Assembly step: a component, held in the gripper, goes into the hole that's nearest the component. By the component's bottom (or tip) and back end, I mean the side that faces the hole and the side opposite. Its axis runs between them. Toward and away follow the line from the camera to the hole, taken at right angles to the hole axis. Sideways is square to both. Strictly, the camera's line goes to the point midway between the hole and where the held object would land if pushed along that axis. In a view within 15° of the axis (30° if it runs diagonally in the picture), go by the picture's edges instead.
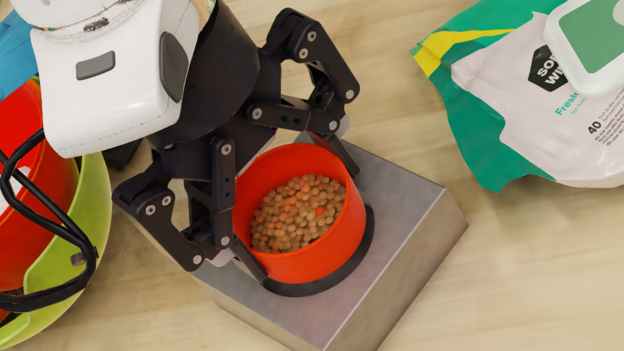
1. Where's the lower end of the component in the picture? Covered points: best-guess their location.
(306, 228)

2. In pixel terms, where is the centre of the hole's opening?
(310, 236)

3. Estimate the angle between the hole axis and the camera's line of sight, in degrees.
40°

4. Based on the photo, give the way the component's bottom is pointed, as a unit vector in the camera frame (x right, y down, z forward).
[0.36, 0.53, 0.76]

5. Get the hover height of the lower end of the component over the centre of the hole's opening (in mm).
6.2 mm

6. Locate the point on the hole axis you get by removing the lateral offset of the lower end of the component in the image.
(305, 231)

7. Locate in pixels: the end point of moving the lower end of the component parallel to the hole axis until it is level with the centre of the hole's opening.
(310, 233)

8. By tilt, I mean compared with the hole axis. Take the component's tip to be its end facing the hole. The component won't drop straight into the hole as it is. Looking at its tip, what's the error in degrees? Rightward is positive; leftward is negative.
-2°

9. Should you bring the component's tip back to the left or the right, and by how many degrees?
The right, 2°

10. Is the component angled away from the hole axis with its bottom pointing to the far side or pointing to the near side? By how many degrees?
far side, 3°

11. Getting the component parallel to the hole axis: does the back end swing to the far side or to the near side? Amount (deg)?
far side, 3°

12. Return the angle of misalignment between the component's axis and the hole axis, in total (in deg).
4°
